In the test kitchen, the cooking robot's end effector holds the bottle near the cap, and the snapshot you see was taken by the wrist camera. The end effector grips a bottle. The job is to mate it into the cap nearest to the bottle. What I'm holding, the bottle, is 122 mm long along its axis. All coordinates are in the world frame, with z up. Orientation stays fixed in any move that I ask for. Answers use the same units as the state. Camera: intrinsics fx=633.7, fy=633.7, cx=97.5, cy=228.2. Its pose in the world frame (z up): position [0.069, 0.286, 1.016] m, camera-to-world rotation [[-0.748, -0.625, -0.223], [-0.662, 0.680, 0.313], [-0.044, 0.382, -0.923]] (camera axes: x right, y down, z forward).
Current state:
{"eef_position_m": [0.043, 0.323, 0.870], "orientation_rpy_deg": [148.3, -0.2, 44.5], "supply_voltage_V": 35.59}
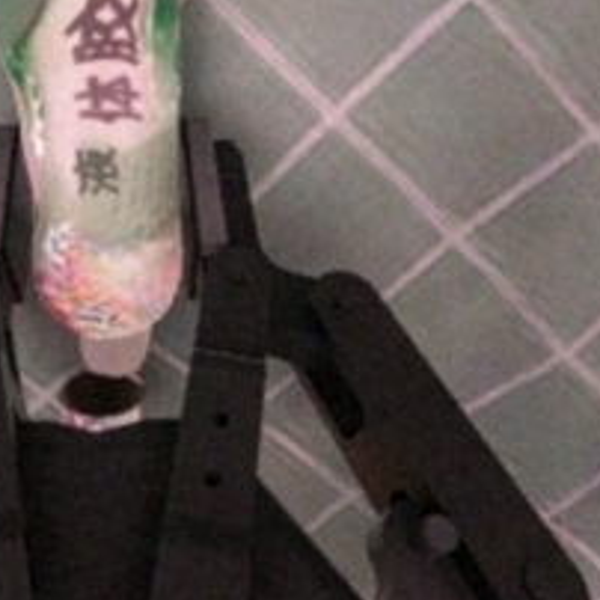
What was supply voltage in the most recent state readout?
35.59 V

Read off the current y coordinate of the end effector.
0.323 m

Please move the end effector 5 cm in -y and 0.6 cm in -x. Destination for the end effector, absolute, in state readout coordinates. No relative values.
[0.037, 0.273, 0.870]

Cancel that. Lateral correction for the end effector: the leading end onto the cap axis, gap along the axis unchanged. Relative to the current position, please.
[0.003, 0.003, 0.003]
